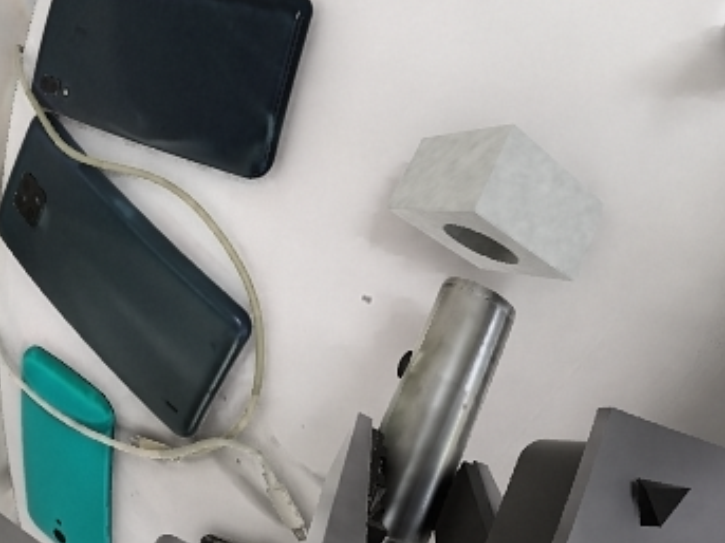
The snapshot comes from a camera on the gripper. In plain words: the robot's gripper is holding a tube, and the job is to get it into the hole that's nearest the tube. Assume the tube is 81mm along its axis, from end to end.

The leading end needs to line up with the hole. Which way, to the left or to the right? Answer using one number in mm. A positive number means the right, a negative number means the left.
-5.9

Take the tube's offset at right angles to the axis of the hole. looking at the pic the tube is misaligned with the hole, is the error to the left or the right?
to the right

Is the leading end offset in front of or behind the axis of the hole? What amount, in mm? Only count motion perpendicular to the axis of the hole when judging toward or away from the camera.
Unclear from this view: somewhere between 9.0 mm in front and 2.0 mm behind. I'd look again from closer, or from another side.

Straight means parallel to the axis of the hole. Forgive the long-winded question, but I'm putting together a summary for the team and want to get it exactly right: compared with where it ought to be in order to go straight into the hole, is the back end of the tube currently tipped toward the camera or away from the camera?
Toward

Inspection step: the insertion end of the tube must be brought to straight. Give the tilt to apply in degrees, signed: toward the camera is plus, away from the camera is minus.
10°
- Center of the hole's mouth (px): [481, 244]
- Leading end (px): [480, 298]
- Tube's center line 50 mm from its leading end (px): [406, 467]
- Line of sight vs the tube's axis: 71 degrees

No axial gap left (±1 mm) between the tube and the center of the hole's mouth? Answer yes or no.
No
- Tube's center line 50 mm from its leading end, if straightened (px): [407, 465]
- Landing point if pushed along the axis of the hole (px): [501, 251]
